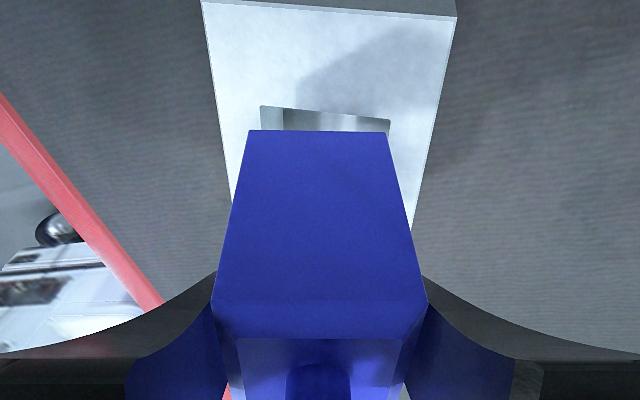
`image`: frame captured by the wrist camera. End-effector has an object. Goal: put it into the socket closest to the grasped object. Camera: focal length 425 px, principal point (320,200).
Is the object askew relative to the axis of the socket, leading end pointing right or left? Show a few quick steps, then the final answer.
Leading end at (316,182)
50 mm back along its center line: (317,292)
If it were straight, that would be at (280,290)
The difference has a component of 35.1 px right
At about 3.6 px/mm, that's 35.1 / 3.6 = 9.8 mm
Its back end leans asin(9.8 / 50) = 11° that way, so its leading end points left
So: Left
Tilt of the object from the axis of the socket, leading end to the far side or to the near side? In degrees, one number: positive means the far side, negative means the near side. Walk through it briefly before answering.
If it were straight, the object would be seen about 40° from end-on
It's seen about 38° from end-on
Its back end leans 40 - 38 = 2° to the near side, so its leading end points to the far side
So: +2
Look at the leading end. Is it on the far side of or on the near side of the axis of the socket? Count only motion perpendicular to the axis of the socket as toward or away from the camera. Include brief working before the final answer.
Leading end at (316,182), socket at (322,166)
Gap along the axis ≈ 13.5 mm
Pushed straight in, it lands at (322,161)
Its miss has a component of 5.1 px to the near side
Scale that way ≈ 2.04 px/mm
Offset = 5.1 / 2.04 = 2.5 mm
So: Near side
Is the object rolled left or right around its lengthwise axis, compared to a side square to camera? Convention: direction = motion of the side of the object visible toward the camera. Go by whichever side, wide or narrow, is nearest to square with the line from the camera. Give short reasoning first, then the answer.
Across its leading end, its midline runs from (254,181) to (376,183)
Square to the camera, that would run from (255,182) to (376,181)
So it's rolled about 2° right
So: Right
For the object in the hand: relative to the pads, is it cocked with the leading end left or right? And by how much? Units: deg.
0°
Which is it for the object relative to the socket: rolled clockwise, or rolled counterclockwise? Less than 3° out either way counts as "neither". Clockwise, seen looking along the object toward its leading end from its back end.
neither
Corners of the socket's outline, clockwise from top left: (259,104), (391,119), (377,219), (267,203)
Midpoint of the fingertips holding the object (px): (316,296)
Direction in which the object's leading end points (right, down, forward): [-0.01, -0.65, 0.76]
